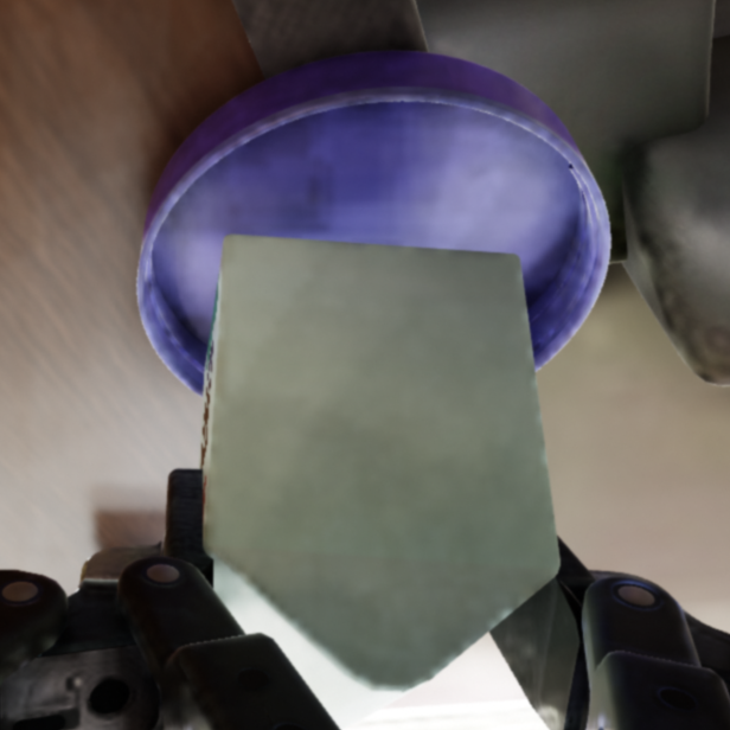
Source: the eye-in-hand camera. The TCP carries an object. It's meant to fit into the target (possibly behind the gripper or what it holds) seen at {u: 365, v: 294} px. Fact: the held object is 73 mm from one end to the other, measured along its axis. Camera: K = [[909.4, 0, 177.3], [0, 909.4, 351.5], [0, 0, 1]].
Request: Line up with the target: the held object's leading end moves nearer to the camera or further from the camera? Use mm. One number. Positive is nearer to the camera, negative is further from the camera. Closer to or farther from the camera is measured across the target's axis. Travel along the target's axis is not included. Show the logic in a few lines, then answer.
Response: Leading end at [343, 316], target at [365, 294]
Gap along the axis ≈ 9.1 mm
Pushed straight in, it lands at [339, 284]
Its miss has a component of 13.9 px nearer to the camera
Scale that way ≈ 3.6 px/mm
Offset = 13.9 / 3.6 = 3.9 mm
So: -3.9

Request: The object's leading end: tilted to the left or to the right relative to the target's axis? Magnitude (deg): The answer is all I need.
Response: Right, 5°

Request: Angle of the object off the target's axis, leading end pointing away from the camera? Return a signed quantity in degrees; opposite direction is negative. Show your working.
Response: Leading end at [343, 316]
50 mm back along its center line: [350, 572]
If it were straight, that would be at [371, 540]
The difference has a component of 38.5 px further from the camera
At about 3.21 px/mm, that's 38.5 / 3.21 = 12.0 mm
Its back end leans asin(12.0 / 50) = 14° that way, so its leading end points nearer to the camera
So: -14

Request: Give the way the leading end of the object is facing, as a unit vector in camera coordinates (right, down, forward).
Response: [0.06, -0.88, 0.48]
